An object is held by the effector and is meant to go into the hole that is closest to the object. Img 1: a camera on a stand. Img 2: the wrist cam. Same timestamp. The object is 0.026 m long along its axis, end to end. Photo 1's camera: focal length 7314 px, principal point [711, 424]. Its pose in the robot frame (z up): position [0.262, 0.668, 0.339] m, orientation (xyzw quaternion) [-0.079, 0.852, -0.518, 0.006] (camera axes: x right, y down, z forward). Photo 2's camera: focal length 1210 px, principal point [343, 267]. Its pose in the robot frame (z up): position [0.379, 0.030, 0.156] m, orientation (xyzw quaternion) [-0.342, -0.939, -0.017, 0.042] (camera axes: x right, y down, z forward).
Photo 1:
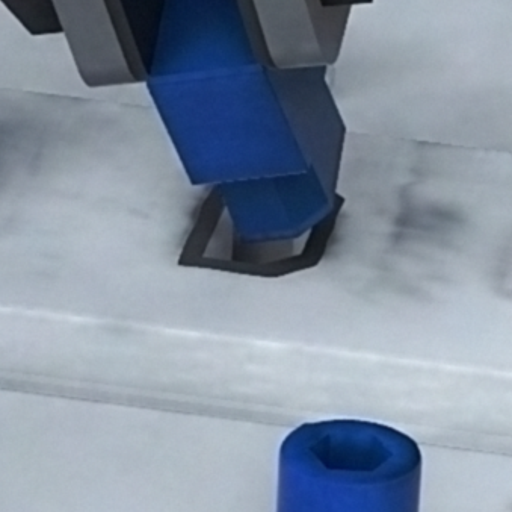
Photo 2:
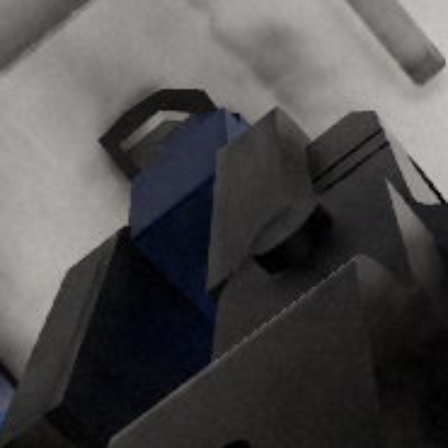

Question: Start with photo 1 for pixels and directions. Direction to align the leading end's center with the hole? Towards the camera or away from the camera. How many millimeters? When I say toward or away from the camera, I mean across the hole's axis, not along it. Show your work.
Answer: Leading end at [296, 174], hole at [264, 223]
Gap along the axis ≈ 7.3 mm
Pushed straight in, it lands at [293, 239]
Its miss has a component of 15.2 px towards the camera
Scale that way ≈ 4.45 px/mm
Offset = 15.2 / 4.45 = 3.4 mm
Final answer: Away, 3.4 mm
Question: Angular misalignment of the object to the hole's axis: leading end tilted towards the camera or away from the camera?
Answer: Away
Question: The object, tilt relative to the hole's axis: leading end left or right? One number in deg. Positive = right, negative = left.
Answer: 19
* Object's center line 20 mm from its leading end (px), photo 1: [235, 35]
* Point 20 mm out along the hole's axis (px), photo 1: [273, 41]
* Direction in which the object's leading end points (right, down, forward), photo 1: [0.26, 0.65, 0.72]
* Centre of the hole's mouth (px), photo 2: [201, 177]
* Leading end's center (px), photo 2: [241, 173]
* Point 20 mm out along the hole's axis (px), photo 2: [196, 163]
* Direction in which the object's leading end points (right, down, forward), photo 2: [-0.11, -0.47, 0.88]
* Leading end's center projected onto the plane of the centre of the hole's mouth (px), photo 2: [240, 177]
